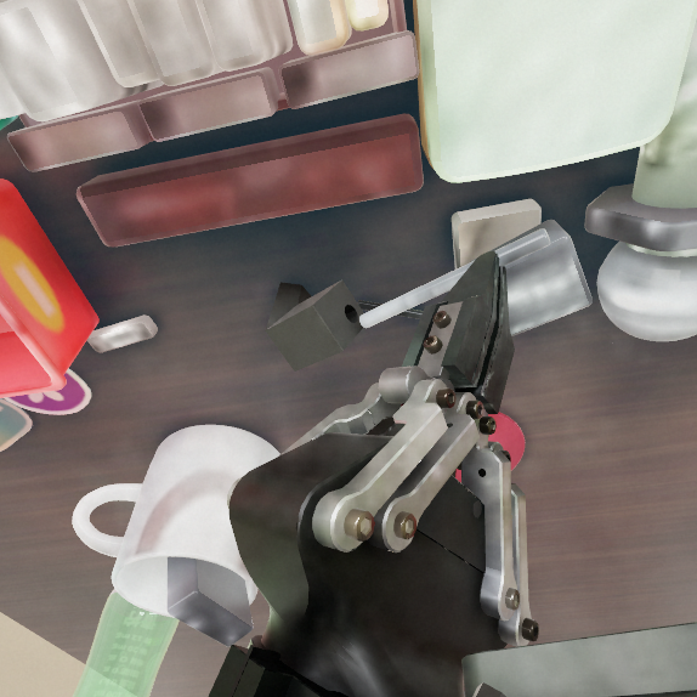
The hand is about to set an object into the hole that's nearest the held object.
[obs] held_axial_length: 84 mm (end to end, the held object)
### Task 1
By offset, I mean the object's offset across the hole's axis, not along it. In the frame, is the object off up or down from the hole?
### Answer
down
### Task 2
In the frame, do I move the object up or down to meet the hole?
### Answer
up
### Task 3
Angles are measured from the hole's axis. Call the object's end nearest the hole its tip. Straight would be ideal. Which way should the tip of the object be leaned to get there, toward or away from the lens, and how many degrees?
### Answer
Away from the lens, 3°
